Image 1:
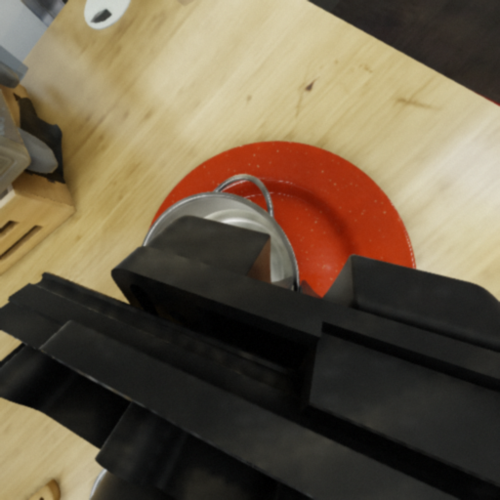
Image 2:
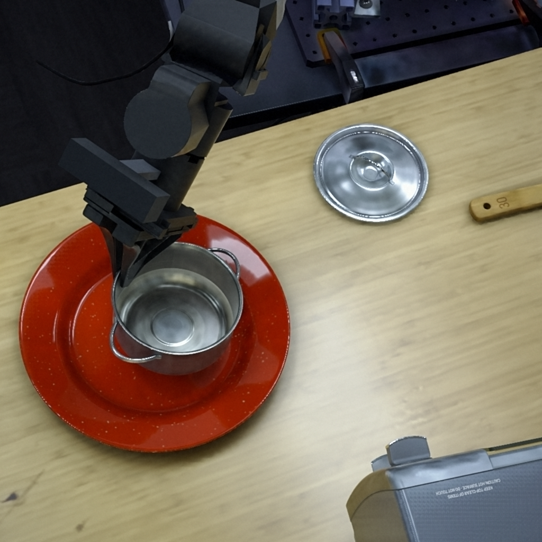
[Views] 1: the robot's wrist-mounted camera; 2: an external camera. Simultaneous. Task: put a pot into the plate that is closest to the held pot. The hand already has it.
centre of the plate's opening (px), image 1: (255, 273)
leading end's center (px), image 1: (236, 273)
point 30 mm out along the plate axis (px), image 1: (246, 273)
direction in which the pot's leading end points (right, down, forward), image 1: [0.29, 0.01, 0.96]
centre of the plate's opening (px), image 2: (155, 322)
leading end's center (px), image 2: (172, 326)
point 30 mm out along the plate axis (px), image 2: (155, 308)
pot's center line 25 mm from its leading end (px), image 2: (174, 313)
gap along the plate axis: 5 mm
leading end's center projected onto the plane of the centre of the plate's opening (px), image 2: (172, 329)
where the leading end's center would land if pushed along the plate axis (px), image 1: (237, 273)
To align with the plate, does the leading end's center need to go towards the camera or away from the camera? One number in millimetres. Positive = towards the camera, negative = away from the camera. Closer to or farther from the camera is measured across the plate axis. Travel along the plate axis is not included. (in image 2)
-6
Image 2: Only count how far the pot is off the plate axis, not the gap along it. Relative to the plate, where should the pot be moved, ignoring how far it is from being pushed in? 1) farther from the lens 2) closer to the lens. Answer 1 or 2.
1
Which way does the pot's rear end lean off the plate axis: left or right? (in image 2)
right
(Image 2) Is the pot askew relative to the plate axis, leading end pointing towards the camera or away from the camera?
towards
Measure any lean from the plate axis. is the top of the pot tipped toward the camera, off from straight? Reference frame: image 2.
no
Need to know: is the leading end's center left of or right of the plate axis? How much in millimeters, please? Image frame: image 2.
16 mm right
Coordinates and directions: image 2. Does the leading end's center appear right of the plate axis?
yes
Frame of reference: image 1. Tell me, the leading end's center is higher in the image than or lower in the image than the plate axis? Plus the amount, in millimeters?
0 mm
